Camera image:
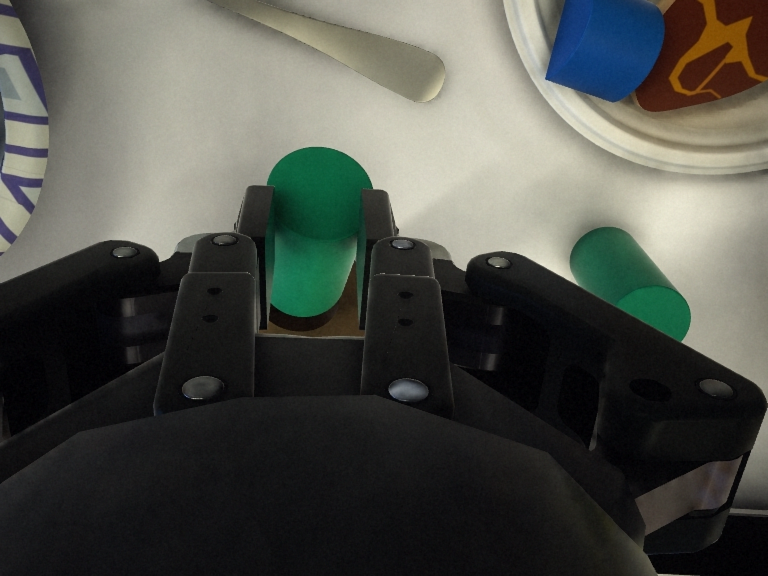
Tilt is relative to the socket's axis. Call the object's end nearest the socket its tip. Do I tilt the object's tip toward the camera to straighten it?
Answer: Yes.
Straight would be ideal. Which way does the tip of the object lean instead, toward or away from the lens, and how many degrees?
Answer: Away from the lens, 13°
